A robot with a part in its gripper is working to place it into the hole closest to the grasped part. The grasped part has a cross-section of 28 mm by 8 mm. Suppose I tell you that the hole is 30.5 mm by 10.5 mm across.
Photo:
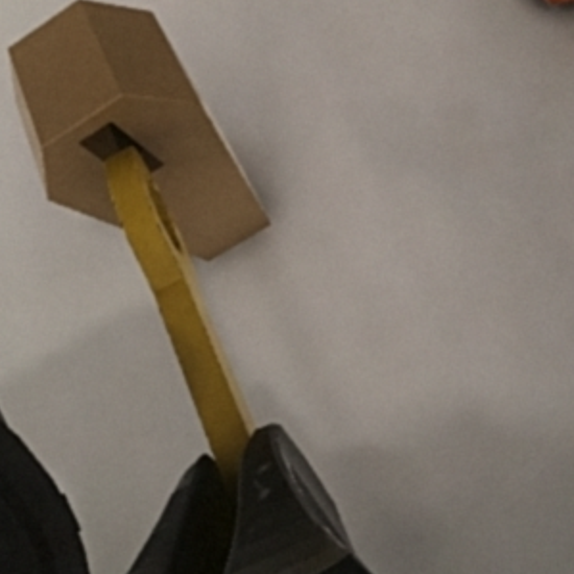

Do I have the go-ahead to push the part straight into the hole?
No. Tilt the part's tail end 3 deg away from the camera, pivoting on its leading end. Twist it 9 deg counterclockwise, as seen from its tail end. Then guide it straight in.
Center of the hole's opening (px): (123,154)
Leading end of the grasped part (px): (123,157)
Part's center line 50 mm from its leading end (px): (193,333)
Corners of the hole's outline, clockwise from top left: (77,142), (111,121), (164,164), (133,184)

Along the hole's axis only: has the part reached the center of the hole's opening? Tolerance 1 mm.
Yes
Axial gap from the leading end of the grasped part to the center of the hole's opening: 1 mm
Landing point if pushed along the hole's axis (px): (122,154)
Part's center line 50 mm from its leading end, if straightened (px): (198,335)
